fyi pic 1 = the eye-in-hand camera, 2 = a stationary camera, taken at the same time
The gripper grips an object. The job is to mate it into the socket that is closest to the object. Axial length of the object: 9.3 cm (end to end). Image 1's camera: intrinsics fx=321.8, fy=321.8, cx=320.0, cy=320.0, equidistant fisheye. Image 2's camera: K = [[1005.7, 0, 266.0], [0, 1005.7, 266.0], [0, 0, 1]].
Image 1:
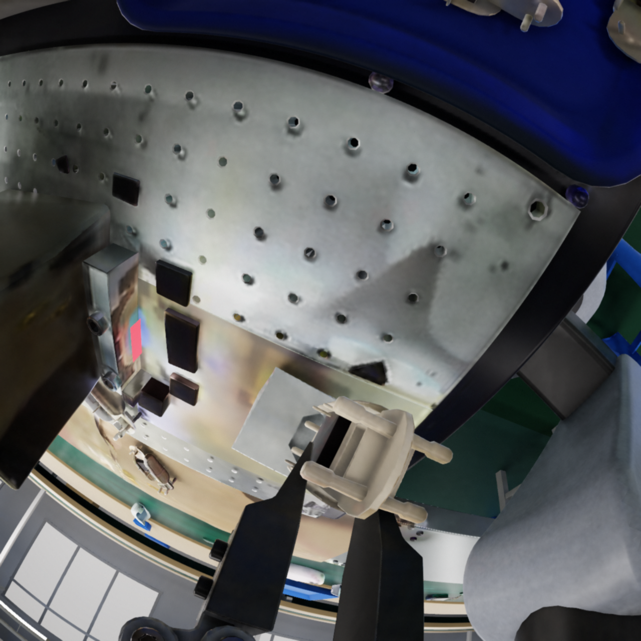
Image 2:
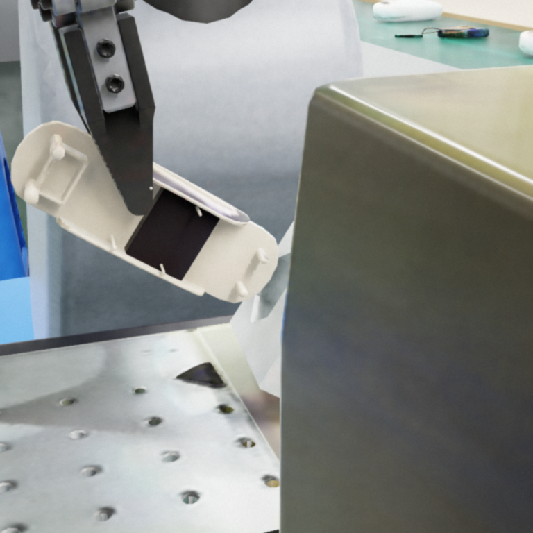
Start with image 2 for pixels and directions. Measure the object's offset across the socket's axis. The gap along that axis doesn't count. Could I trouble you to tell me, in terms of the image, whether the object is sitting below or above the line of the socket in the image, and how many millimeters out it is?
Above, 1.9 mm

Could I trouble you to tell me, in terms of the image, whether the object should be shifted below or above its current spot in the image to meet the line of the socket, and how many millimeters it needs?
Below, 1.9 mm
